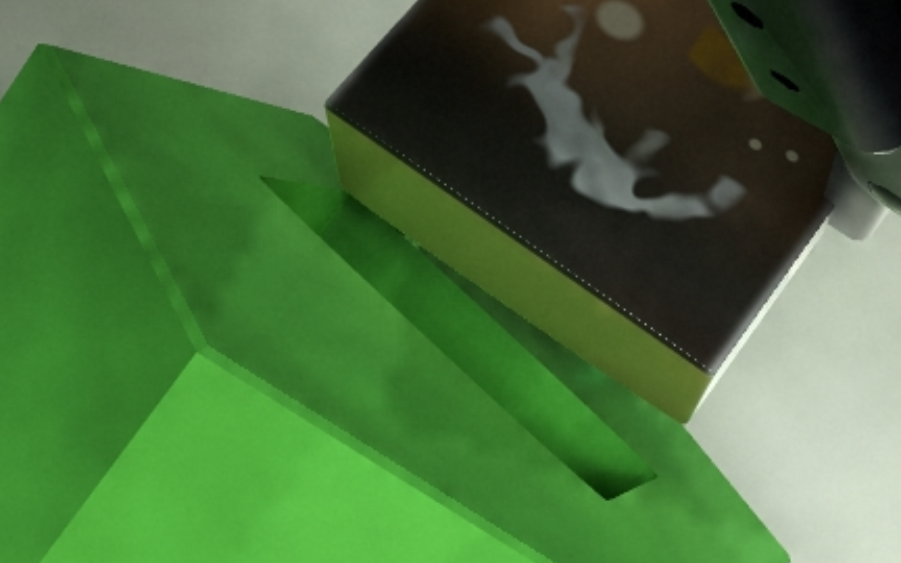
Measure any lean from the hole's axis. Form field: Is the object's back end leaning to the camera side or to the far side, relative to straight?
The back end leans 32° to the far side.
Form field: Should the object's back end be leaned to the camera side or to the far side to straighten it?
The back end should be leaned 32° to the camera side.
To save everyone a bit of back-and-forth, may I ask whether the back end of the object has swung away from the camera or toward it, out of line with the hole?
Away
